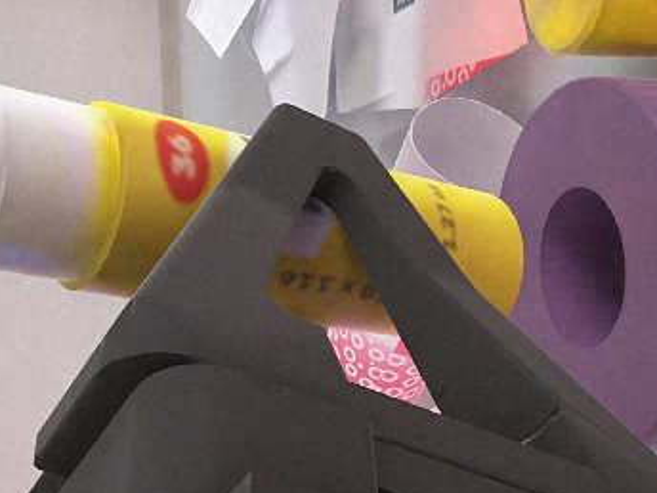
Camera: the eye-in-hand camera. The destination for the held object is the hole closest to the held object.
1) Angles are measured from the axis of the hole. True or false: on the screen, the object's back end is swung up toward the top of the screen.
True

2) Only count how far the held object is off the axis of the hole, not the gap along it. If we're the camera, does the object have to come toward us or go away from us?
toward us

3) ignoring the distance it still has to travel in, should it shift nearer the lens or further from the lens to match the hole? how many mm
nearer the lens, 2.1 mm

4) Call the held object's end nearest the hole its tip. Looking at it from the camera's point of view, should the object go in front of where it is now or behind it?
front

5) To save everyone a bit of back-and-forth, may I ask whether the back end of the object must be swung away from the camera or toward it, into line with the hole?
Away

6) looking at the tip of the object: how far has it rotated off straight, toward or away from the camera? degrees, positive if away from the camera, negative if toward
+16°

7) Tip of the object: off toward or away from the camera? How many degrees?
Away, 16°
